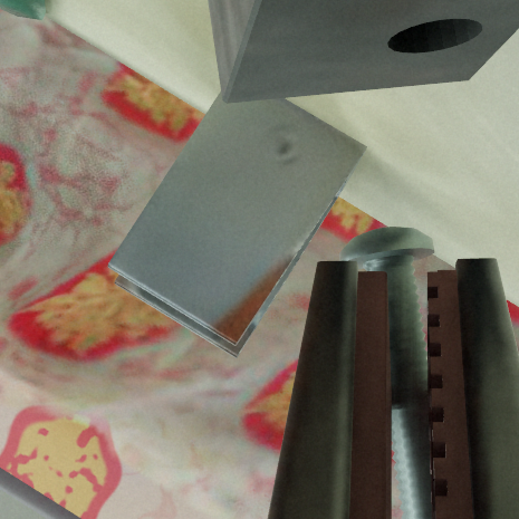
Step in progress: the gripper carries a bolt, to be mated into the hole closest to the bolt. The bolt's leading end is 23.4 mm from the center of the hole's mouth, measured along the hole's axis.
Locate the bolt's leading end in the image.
[383, 230]
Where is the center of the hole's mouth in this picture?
[435, 36]
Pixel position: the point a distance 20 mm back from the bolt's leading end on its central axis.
[409, 400]
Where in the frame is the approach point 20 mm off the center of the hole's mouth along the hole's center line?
[463, 193]
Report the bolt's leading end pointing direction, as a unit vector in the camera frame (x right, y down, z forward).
[-0.15, -0.97, 0.20]
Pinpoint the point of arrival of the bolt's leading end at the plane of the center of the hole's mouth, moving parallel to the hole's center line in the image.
[351, 41]
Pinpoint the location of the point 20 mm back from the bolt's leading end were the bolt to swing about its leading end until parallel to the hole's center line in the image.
[411, 400]
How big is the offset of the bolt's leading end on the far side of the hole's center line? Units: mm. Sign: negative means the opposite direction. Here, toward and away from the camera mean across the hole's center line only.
-4
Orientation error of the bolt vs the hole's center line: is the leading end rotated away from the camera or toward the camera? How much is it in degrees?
2.0° away
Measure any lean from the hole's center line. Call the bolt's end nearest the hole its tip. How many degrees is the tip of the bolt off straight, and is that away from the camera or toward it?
2.0°, away from the camera
